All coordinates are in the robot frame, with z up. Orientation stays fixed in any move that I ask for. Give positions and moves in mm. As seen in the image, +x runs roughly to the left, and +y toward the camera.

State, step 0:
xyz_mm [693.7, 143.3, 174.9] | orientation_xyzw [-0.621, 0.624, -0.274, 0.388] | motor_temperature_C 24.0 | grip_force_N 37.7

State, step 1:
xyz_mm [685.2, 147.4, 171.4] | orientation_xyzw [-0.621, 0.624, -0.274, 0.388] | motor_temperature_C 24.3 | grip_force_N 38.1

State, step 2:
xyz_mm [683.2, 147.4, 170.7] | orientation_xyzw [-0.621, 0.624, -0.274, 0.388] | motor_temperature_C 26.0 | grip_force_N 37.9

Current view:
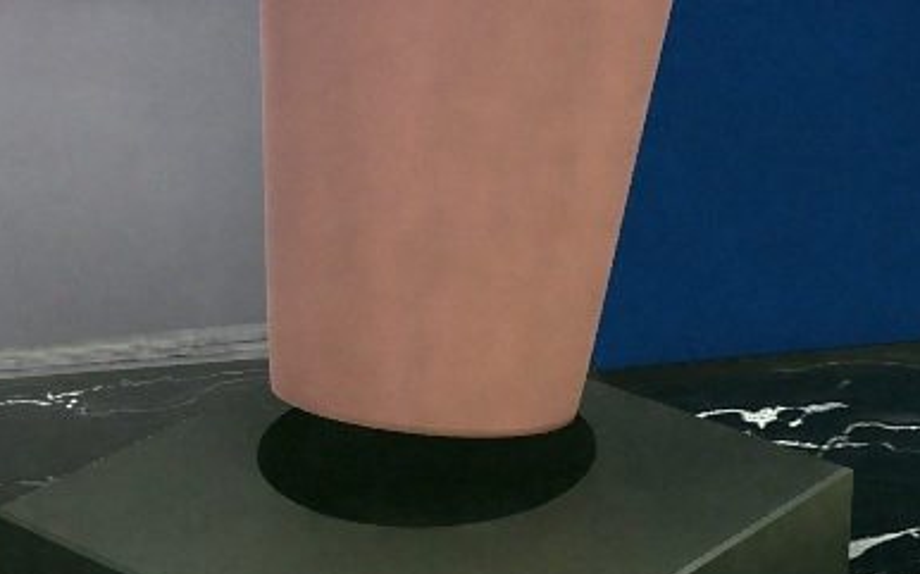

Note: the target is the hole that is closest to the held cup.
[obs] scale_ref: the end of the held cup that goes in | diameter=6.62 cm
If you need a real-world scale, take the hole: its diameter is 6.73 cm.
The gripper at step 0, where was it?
[693.7, 143.3, 174.9]
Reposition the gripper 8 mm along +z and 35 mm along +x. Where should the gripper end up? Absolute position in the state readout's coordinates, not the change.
[718.2, 147.4, 178.7]
